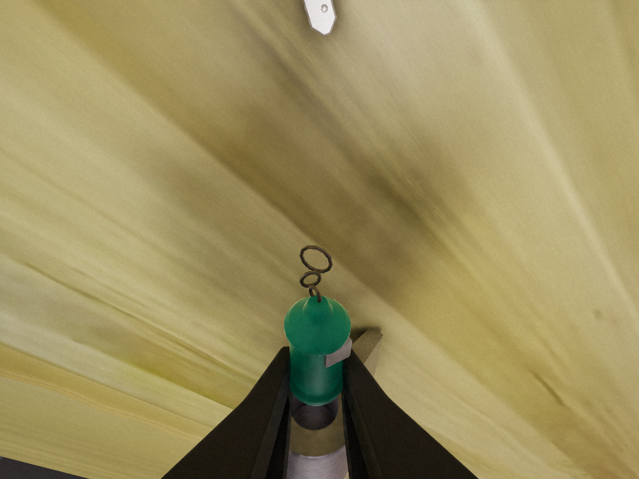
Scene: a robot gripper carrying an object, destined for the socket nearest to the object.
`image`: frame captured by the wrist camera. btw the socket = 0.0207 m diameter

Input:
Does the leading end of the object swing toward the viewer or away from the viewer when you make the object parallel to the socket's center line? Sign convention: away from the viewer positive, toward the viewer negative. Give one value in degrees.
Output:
-6
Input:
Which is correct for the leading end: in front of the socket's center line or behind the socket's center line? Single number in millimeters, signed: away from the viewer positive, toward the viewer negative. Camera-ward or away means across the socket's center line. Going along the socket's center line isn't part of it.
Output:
-8.9
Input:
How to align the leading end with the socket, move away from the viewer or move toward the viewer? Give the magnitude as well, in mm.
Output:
away, 8.9 mm
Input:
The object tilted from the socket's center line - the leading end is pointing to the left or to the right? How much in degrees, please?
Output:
0°
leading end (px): (316, 376)
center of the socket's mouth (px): (314, 403)
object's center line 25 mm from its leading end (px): (317, 334)
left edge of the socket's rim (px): (289, 402)
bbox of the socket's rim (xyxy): [289, 380, 338, 430]
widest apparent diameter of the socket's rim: 50 px
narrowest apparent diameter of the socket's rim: 49 px
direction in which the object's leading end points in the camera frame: [-0.02, 0.76, 0.65]
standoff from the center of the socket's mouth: 35.2 mm
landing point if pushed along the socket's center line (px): (314, 426)
